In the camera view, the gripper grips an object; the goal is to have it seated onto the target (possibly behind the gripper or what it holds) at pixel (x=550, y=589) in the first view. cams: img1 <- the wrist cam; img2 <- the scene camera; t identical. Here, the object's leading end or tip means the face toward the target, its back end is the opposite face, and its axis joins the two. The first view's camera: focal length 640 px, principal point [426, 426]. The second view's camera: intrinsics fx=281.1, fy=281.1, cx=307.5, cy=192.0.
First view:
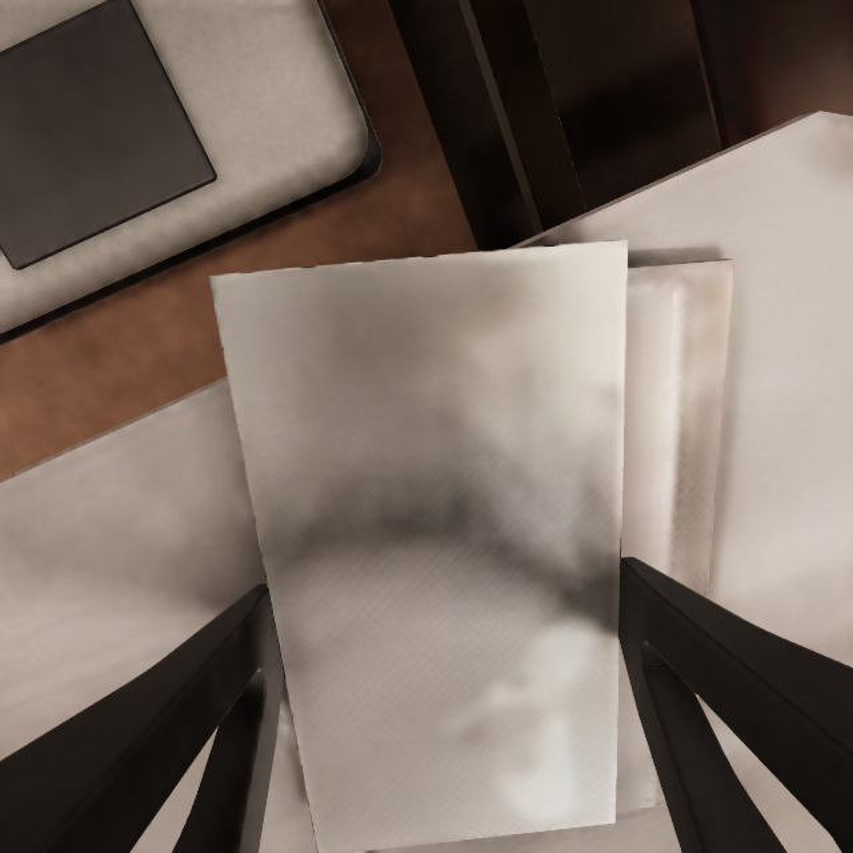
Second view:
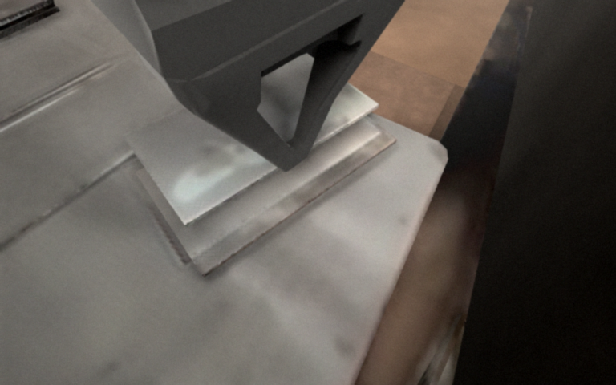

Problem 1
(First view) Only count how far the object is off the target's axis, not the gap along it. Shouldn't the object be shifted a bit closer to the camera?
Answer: No
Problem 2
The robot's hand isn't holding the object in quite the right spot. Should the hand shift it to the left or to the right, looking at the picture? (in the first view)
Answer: It should shift it to the right.
